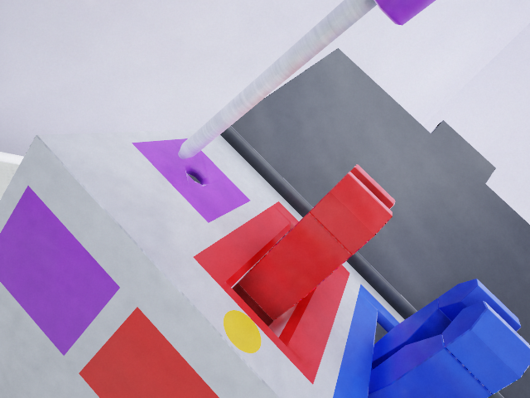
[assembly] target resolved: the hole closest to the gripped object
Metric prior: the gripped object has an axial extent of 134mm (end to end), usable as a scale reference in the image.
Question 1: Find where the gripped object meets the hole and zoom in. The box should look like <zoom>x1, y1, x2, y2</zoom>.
<zoom>80, 30, 250, 200</zoom>
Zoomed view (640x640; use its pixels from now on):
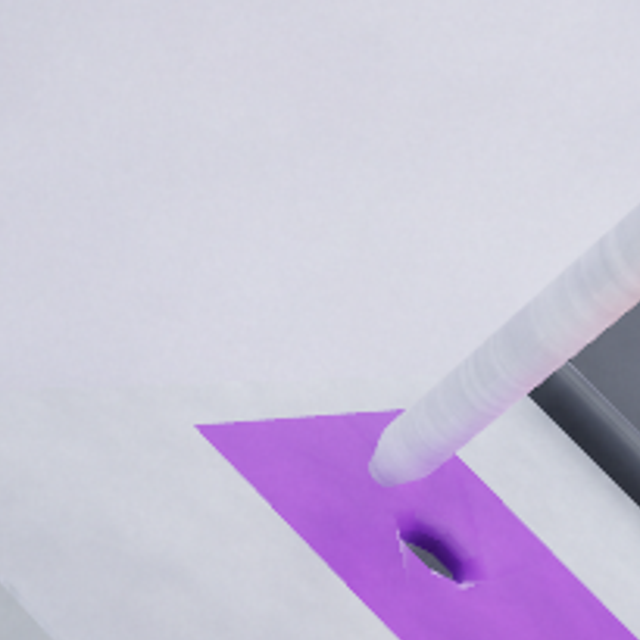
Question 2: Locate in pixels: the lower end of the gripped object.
(381, 473)
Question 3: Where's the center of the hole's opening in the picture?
(441, 545)
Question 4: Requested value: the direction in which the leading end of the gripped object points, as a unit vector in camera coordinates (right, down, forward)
[-0.68, 0.40, 0.61]
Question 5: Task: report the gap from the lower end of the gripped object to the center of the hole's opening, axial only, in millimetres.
5.5 mm
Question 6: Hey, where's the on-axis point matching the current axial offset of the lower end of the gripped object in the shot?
(477, 501)
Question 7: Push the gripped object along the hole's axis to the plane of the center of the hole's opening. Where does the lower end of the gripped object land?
(345, 521)
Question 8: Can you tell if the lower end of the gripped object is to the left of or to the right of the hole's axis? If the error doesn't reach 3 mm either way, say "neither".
Left
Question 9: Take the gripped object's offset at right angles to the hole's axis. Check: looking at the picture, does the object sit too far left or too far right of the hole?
Too far left
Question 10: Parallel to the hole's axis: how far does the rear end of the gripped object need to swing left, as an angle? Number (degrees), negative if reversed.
9
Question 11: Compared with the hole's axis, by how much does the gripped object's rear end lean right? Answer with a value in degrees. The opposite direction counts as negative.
9
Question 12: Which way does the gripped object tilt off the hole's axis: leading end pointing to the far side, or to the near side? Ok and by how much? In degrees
Far side, 20 degrees
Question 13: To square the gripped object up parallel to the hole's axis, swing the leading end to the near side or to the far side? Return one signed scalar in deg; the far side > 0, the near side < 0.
-20
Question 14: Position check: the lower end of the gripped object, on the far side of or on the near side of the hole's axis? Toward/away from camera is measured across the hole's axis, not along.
Near side
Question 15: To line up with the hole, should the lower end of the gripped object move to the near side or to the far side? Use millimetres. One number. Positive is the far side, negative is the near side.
7.8
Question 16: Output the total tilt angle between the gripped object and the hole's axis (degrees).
22 degrees
